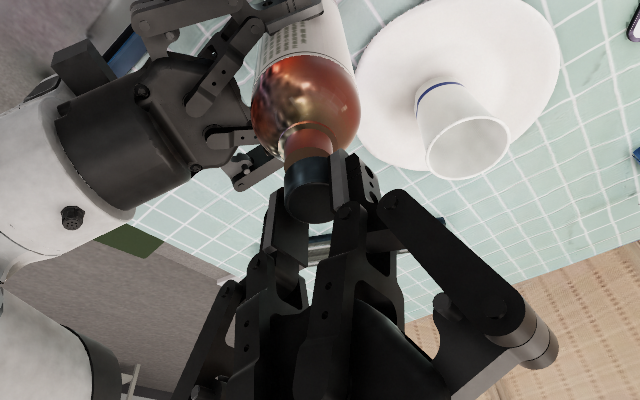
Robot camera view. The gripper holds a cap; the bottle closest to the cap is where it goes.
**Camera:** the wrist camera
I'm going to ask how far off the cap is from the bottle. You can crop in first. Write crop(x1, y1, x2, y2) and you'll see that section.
crop(270, 130, 370, 230)
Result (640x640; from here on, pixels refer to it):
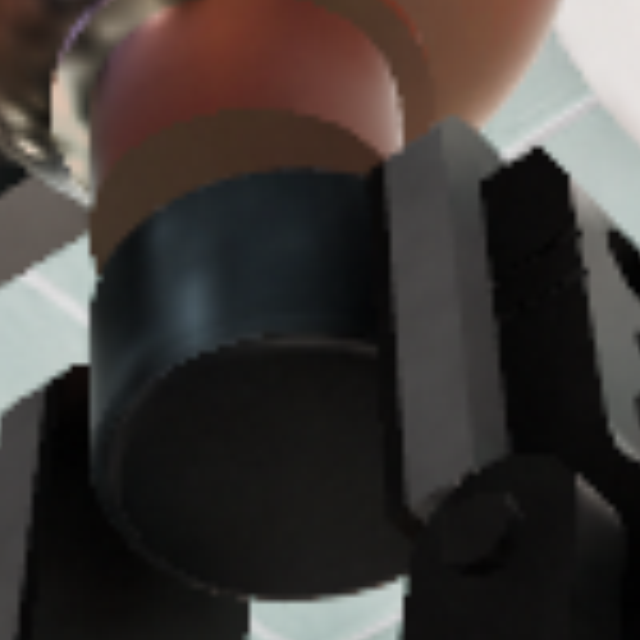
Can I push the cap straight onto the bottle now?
Not yet. Shift the cap 2.6 mm to the left and 2.9 mm nearer to the camera. Then guide it straight on.
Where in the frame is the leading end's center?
(290, 319)
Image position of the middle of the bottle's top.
(250, 235)
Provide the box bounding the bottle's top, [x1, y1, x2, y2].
[87, 109, 412, 349]
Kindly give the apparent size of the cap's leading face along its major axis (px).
404 px
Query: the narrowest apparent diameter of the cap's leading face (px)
288 px
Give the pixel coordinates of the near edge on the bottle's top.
(241, 107)
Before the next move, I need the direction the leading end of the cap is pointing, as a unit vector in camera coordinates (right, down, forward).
[-0.07, -0.74, 0.67]
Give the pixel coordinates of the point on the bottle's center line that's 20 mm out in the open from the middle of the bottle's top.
(261, 425)
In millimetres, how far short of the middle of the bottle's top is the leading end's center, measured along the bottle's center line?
6.5 mm
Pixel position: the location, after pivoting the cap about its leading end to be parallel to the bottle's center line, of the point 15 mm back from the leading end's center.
(300, 465)
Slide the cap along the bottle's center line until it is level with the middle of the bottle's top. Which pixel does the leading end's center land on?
(286, 261)
